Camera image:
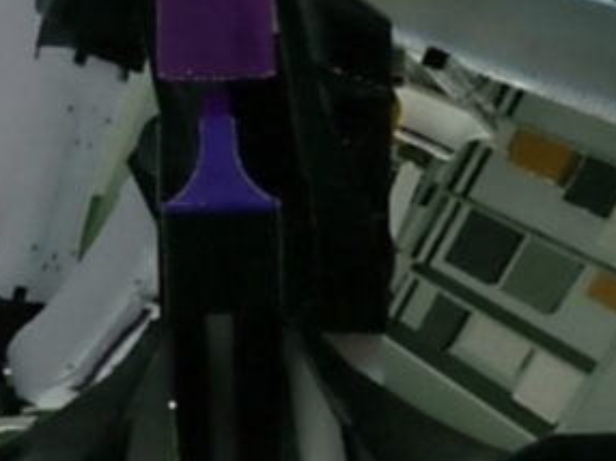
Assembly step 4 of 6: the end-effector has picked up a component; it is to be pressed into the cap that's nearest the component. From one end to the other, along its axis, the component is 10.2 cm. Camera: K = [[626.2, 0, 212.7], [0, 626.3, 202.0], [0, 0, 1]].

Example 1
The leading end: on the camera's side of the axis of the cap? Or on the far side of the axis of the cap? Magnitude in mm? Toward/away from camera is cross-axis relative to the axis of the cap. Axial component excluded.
Hard to tell from this view: somewhere between 8.0 mm to the camera's side and 10.0 mm to the far side. A closer look or another angle would help.

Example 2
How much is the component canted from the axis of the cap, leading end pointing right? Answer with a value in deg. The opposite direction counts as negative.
-1

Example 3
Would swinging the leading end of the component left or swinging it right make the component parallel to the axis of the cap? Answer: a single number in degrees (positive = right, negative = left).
+1

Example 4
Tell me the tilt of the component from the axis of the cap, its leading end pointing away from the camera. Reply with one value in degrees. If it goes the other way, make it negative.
+3

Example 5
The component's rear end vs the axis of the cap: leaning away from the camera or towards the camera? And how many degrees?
towards, 3°
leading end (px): (216, 89)
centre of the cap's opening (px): (216, 75)
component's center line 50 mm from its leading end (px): (224, 304)
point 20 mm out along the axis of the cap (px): (218, 162)
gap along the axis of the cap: 3.3 mm
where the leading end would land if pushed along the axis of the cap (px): (216, 75)
